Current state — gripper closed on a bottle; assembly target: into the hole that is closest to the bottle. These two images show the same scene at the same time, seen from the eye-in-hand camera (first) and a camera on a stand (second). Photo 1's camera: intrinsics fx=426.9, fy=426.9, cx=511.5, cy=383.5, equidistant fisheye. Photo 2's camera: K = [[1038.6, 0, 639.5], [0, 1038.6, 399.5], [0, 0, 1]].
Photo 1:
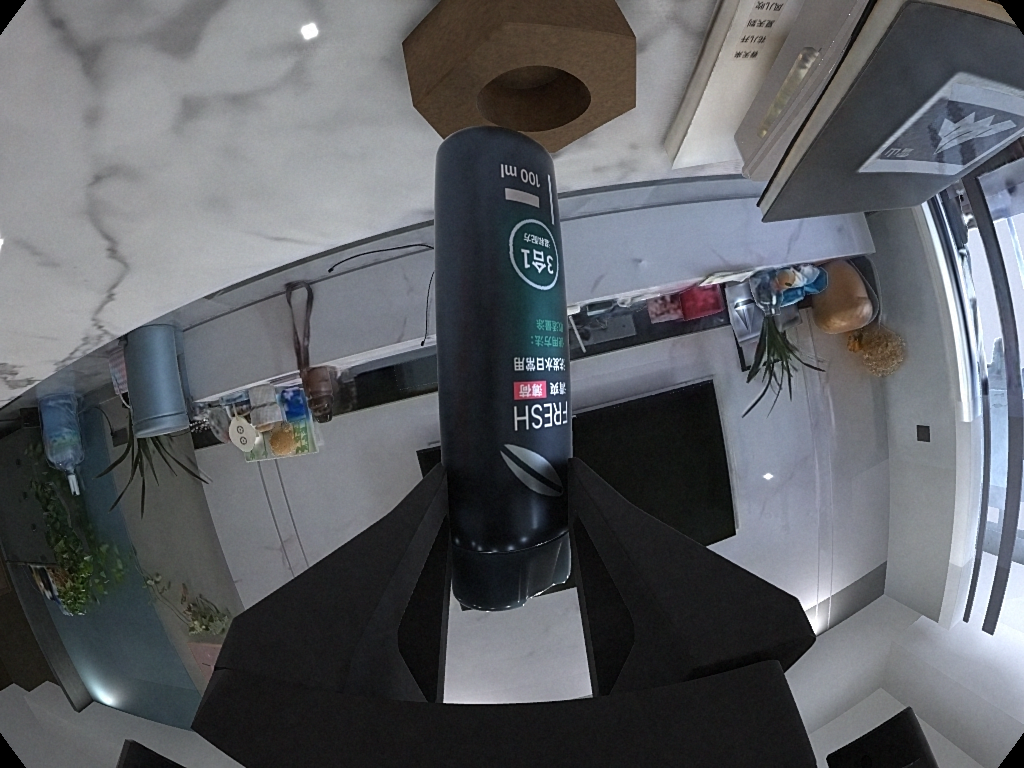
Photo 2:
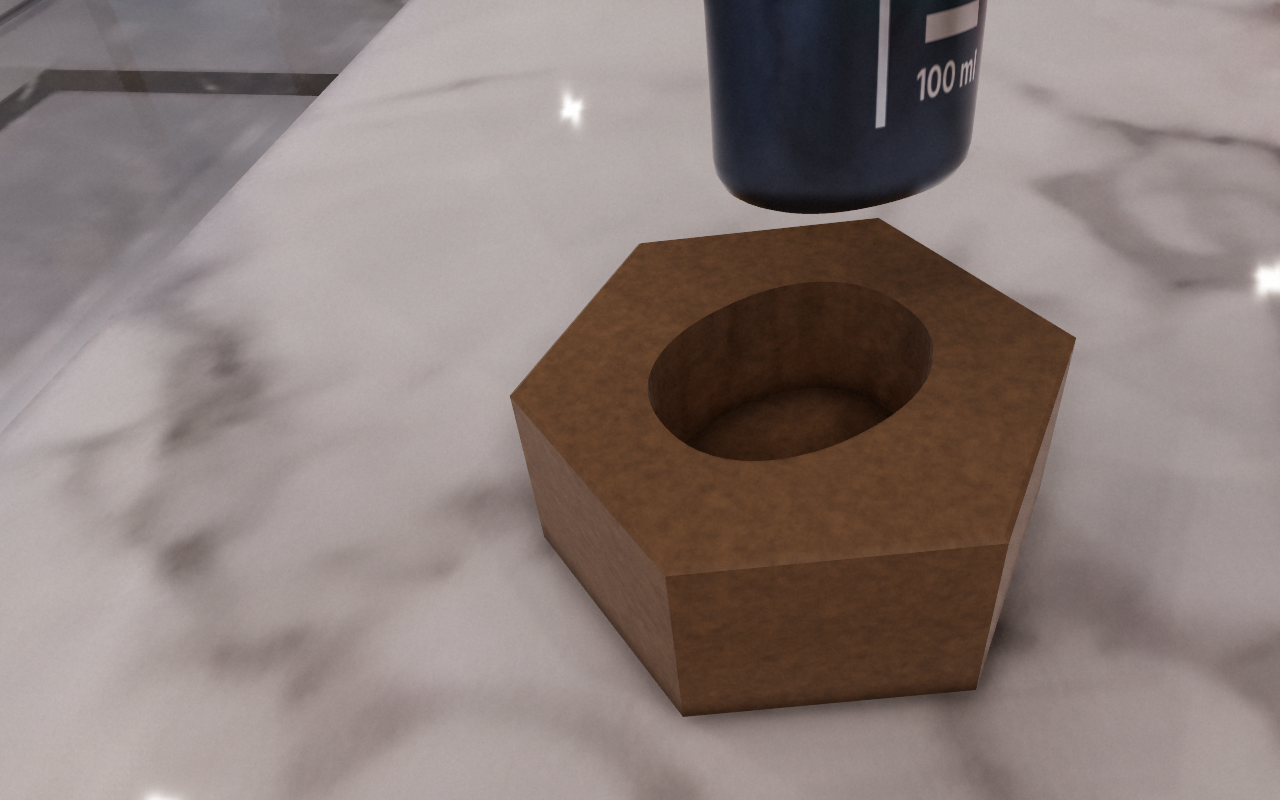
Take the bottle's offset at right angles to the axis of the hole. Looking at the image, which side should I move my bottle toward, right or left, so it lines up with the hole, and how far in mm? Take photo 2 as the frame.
Left, 6.4 mm

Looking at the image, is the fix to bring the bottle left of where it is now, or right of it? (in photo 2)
The fix is to bring it left.

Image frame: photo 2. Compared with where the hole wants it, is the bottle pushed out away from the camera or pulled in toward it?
Pushed out

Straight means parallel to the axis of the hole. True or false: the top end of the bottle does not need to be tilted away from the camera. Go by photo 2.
True

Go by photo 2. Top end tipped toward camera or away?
away

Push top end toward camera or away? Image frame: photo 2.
toward
